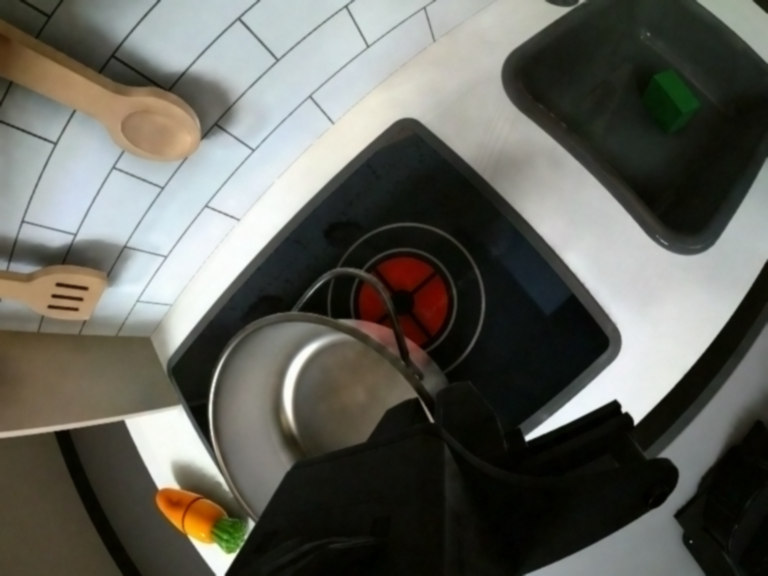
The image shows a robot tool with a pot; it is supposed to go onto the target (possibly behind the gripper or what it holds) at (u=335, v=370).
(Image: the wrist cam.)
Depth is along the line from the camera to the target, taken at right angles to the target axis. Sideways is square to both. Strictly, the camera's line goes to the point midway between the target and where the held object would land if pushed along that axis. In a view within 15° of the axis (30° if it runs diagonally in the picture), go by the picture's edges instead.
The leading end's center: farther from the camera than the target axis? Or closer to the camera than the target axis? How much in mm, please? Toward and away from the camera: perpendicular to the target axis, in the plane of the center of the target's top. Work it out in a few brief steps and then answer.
Leading end at [362, 421], target at [335, 370]
Gap along the axis ≈ 18.3 mm
Pushed straight on, it lands at [374, 413]
Its miss has a component of 16.4 px closer to the camera
Scale that way ≈ 1.55 px/mm
Offset = 16.4 / 1.55 = 10.6 mm
=> 10.6 mm closer
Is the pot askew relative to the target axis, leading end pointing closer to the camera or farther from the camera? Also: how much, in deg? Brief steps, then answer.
If it were straight, the pot would be seen about 26° from end-on
It's seen about 34° from end-on
Its back end leans 34 - 26 = 8° farther from the camera, so its leading end points closer to the camera
=> 8° closer
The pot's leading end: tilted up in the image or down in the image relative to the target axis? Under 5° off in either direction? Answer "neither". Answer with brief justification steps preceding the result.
Leading end at [362, 421]
30 mm back along its center line: [333, 442]
If it were straight, that would be at [338, 438]
The difference has a component of 2.9 px down in the image
At about 2.18 px/mm, that's 2.9 / 2.18 = 1.3 mm
Its back end leans asin(1.3 / 30) = 2° that way, so its leading end points up in the image
=> neither
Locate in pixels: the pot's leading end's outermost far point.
[299, 444]
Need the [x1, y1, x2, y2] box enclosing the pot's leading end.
[288, 330, 454, 498]
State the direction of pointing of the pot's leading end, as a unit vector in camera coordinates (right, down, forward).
[0.38, 0.00, 0.92]
